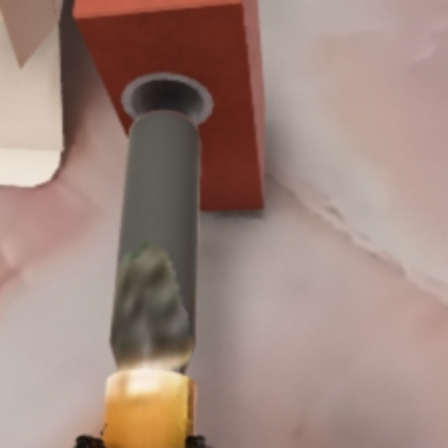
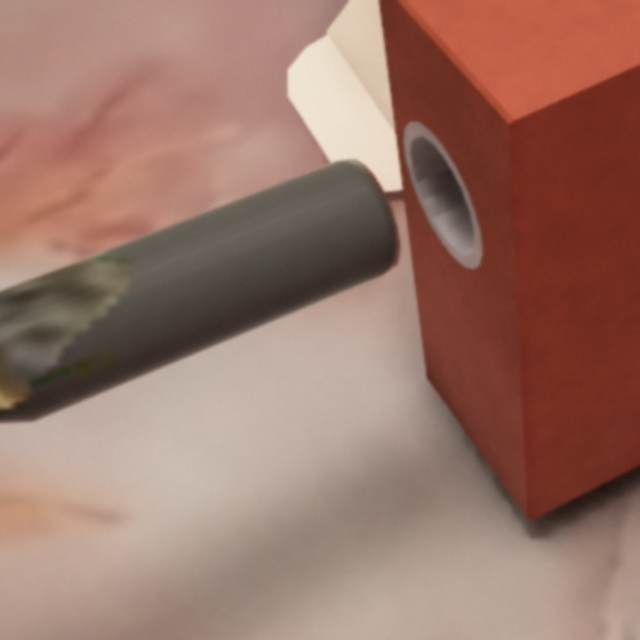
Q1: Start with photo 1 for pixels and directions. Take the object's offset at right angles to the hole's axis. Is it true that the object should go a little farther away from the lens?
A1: Yes
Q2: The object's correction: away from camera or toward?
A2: Away from the camera.
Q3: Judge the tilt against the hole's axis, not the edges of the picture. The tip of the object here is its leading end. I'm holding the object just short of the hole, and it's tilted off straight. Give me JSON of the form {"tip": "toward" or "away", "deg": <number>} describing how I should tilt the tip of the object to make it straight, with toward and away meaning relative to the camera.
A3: {"tip": "toward", "deg": 7}
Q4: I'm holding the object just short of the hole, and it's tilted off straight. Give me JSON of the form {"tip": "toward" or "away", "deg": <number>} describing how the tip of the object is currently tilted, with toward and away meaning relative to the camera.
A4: {"tip": "away", "deg": 7}
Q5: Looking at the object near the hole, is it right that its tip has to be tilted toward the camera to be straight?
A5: Yes
